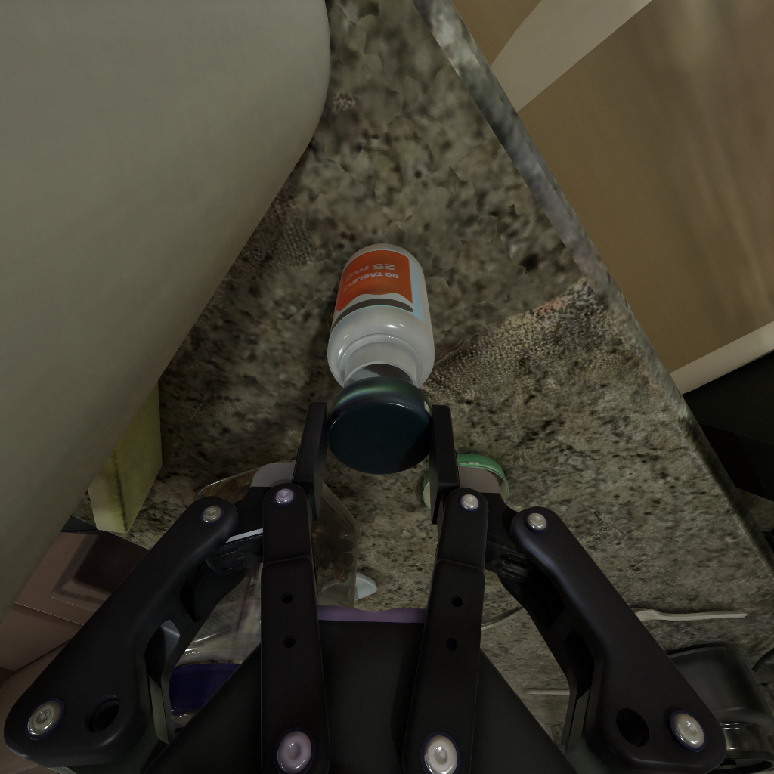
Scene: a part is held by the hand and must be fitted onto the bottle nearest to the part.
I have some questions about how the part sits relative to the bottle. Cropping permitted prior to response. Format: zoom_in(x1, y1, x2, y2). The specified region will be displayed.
zoom_in(300, 310, 470, 480)
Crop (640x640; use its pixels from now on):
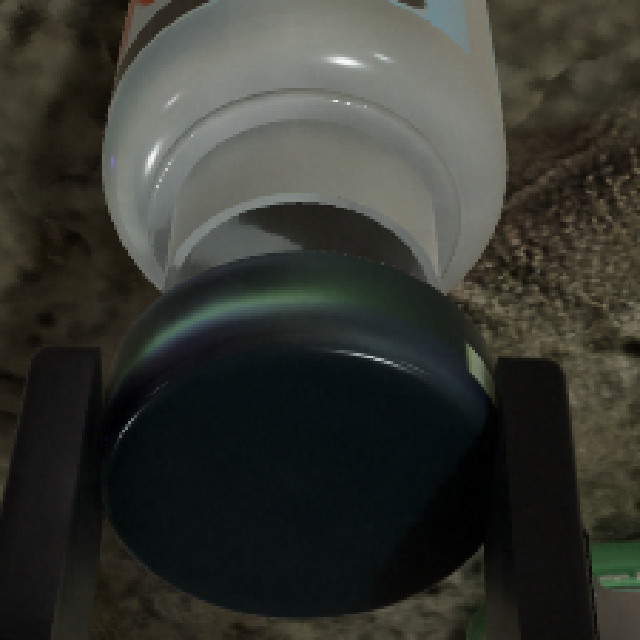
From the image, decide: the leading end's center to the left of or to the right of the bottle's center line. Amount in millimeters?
right, 0.4 mm
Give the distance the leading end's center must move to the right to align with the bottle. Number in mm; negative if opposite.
-0.4
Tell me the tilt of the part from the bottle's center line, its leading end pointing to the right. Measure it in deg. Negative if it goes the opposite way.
-1
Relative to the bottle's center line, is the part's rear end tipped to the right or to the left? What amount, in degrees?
right, 1 degree
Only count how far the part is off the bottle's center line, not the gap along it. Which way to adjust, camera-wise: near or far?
Far.
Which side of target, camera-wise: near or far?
Near.
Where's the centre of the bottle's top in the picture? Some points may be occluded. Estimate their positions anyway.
(301, 305)
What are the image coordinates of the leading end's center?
(303, 399)
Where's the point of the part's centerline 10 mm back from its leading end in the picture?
(303, 470)
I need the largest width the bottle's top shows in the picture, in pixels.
279 px
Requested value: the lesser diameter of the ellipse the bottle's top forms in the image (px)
213 px
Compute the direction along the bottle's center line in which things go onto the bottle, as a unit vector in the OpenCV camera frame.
[0.00, -0.64, 0.77]
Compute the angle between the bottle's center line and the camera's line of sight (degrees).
40 degrees
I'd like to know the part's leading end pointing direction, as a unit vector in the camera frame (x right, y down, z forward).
[-0.01, -0.64, 0.76]
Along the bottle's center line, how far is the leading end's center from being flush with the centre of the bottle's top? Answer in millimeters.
19.4 mm
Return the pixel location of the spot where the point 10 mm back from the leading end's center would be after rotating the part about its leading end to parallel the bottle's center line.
(301, 469)
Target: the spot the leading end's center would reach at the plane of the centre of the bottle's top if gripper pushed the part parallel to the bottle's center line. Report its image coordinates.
(305, 280)
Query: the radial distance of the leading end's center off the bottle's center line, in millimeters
3.7 mm
